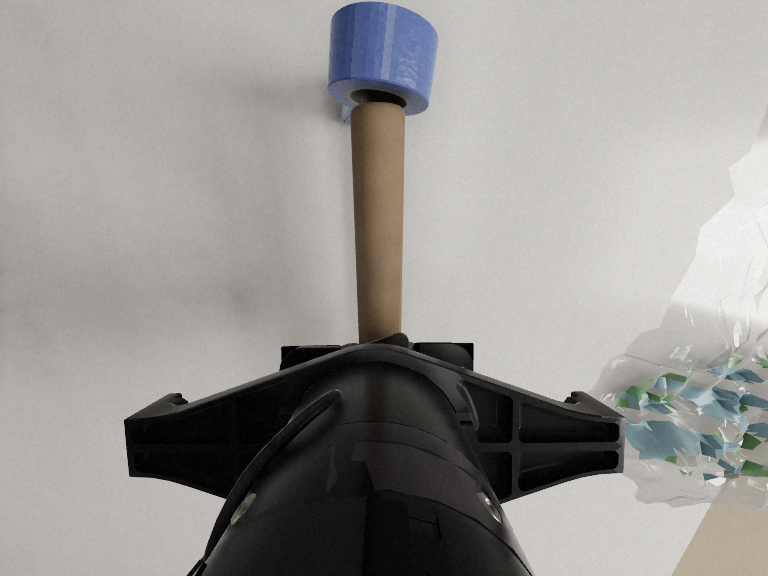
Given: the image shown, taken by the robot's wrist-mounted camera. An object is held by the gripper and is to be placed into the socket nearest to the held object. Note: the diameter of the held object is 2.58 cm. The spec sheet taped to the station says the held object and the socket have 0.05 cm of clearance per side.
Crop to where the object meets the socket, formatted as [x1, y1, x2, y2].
[240, 40, 490, 290]
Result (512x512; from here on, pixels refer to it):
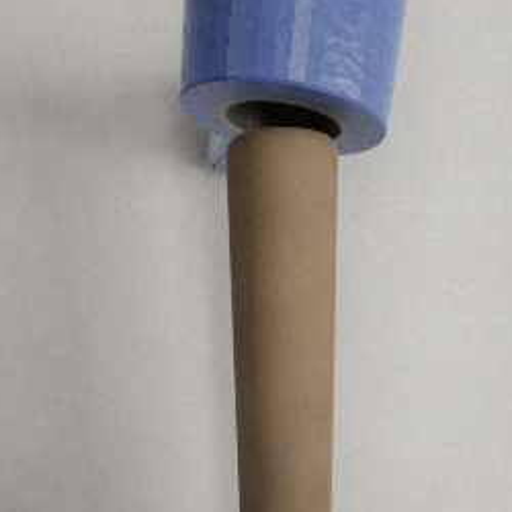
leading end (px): (282, 140)
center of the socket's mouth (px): (283, 124)
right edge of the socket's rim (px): (341, 133)
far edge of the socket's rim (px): (282, 141)
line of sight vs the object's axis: 76°
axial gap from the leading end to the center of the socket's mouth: 4.2 mm
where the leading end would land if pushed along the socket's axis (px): (284, 119)
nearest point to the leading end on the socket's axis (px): (281, 144)
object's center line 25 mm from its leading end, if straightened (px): (269, 258)
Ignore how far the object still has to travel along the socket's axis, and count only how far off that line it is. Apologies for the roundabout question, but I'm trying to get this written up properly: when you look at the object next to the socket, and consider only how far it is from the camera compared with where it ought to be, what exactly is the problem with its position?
It's too close to the camera
